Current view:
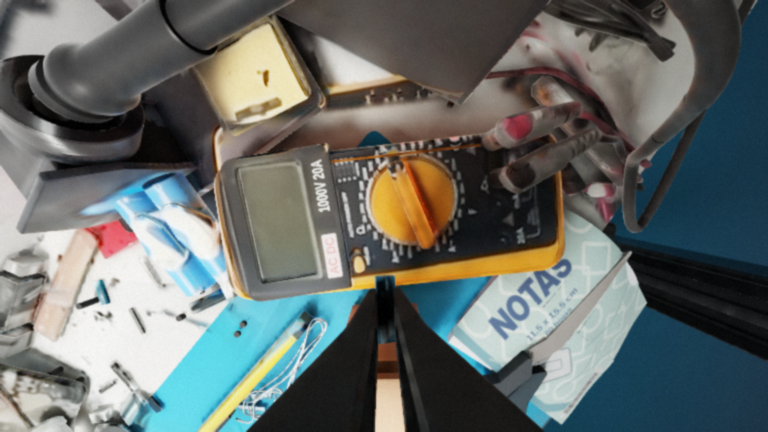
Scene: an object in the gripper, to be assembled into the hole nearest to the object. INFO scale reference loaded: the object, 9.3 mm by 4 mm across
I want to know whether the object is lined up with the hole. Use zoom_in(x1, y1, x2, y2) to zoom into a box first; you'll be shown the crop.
zoom_in(320, 280, 450, 410)
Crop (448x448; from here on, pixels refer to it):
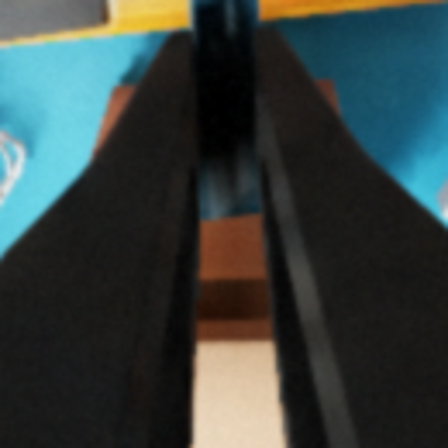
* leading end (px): (231, 214)
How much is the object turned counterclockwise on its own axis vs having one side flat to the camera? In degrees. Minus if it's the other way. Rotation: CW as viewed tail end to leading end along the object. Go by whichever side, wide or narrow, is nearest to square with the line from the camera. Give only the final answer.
13
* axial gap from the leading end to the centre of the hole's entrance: 10.3 mm
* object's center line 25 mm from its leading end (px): (223, 15)
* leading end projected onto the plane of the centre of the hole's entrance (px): (234, 288)
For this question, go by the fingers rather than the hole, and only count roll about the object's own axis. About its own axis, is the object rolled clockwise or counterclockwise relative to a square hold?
counterclockwise
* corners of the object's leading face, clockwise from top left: (193, 213), (261, 204), (270, 215), (199, 224)
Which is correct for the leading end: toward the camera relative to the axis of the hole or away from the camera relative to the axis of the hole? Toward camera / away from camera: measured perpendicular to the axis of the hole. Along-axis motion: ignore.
away
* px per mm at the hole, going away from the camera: 5.5
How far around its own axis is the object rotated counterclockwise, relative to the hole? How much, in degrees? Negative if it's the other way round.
15
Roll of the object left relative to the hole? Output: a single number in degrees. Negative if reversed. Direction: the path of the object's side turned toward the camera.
-15
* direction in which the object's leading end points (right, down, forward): [0.04, 0.99, -0.12]
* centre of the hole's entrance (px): (222, 299)
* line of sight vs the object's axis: 70 deg
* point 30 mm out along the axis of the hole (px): (212, 75)
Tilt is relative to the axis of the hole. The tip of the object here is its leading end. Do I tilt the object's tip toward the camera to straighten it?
No.
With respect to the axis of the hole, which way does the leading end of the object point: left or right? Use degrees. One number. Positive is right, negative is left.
0
